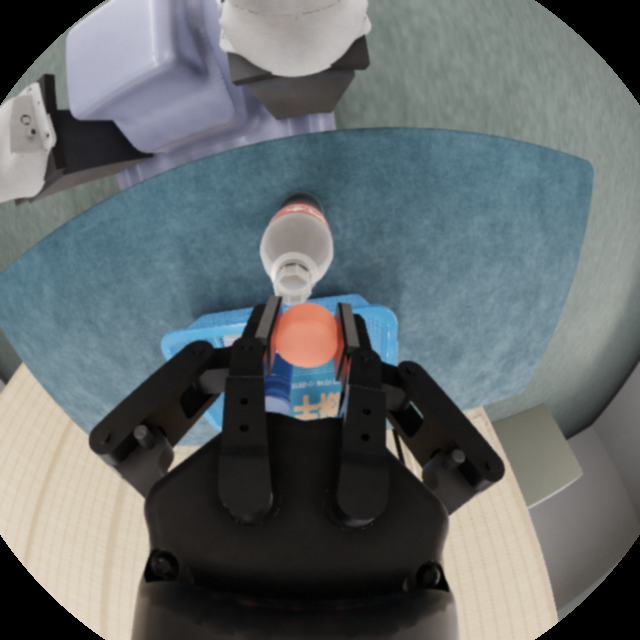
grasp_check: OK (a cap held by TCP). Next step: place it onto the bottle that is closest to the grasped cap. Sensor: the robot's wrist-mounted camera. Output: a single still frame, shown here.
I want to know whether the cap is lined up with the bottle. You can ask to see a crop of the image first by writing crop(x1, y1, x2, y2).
crop(220, 240, 350, 370)
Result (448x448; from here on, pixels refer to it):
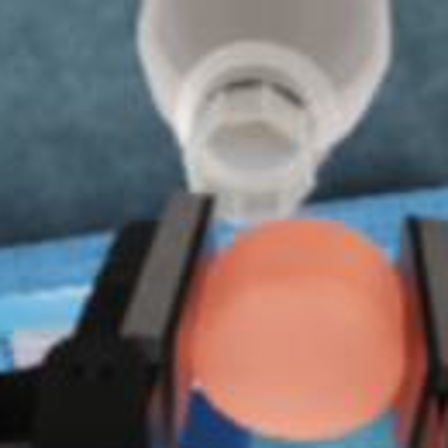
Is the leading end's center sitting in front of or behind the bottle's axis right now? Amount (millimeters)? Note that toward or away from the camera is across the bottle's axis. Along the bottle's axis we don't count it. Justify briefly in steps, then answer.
Leading end at [303, 295], bottle at [249, 172]
Gap along the axis ≈ 34.2 mm
Pushed straight on, it lands at [301, 182]
Its miss has a component of 8.6 px away from the viewer
Scale that way ≈ 4.86 px/mm
Offset = 8.6 / 4.86 = 1.8 mm
=> Behind, 1.8 mm
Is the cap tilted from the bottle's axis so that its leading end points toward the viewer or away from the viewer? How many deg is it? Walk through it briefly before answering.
If it were straight, the cap would be seen about 37° from end-on
It's seen about 36° from end-on
Its tail end leans 37 - 36 = 1° toward the viewer, so its leading end points away from the viewer
=> Away, 1°
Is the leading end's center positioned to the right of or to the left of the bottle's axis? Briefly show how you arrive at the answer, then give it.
Leading end at [303, 295], bottle at [249, 172]
Gap along the axis ≈ 34.2 mm
Pushed straight on, it lands at [301, 182]
Its miss has a component of 51.9 px to the right
Scale that way ≈ 5.57 px/mm
Offset = 51.9 / 5.57 = 9.3 mm
=> Right
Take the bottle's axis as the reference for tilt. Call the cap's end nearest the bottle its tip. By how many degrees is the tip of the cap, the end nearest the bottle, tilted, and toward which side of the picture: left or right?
4° to the right
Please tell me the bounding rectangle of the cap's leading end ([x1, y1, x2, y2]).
[206, 211, 400, 369]
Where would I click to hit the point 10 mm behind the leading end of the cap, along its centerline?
[299, 337]
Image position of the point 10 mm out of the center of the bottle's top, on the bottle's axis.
[247, 200]
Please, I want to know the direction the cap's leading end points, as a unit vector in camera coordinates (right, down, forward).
[0.02, -0.57, 0.82]
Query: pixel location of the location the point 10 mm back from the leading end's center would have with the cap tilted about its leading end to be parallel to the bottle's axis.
[303, 338]
